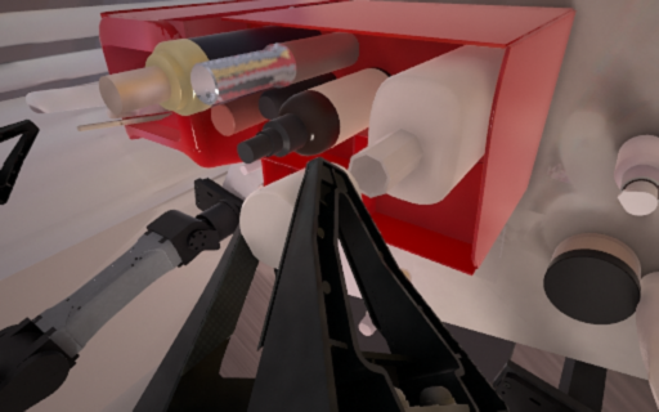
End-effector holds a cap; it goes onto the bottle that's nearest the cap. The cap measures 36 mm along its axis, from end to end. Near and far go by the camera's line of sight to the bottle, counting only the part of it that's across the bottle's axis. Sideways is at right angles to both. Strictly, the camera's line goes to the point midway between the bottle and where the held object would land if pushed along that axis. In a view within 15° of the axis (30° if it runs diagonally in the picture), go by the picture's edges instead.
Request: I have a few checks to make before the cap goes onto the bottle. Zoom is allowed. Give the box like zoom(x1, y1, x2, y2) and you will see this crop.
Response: zoom(220, 50, 460, 290)
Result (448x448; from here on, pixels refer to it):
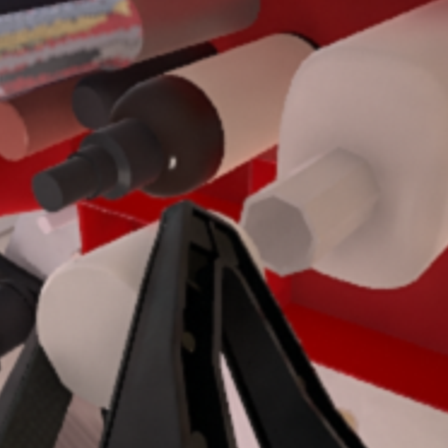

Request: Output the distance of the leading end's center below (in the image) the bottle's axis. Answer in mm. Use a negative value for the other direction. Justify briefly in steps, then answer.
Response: Leading end at (203, 274), bottle at (276, 233)
Gap along the axis ≈ 28.1 mm
Pushed straight on, it lands at (276, 222)
Its miss has a component of 9.1 px up in the image
Scale that way ≈ 4.52 px/mm
Offset = 9.1 / 4.52 = 2.0 mm
Answer: -2.0

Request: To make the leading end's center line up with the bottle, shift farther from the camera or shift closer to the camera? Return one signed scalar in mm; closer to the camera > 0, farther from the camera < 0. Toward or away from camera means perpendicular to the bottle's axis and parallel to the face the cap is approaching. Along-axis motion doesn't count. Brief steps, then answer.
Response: Leading end at (203, 274), bottle at (276, 233)
Gap along the axis ≈ 28.1 mm
Pushed straight on, it lands at (276, 222)
Its miss has a component of 6.4 px closer to the camera
Scale that way ≈ 3.58 px/mm
Offset = 6.4 / 3.58 = 1.8 mm
Answer: -1.8

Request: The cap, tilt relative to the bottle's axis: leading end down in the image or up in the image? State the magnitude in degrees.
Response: 2° down

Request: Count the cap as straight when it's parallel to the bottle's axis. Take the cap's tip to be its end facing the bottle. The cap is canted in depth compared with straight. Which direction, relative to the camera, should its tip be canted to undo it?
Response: Toward the camera
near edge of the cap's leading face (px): (251, 239)
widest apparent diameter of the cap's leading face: 134 px
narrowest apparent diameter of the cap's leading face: 113 px
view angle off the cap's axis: 32°
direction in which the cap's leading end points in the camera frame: [0.45, -0.30, 0.84]
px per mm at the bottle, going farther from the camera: 3.5
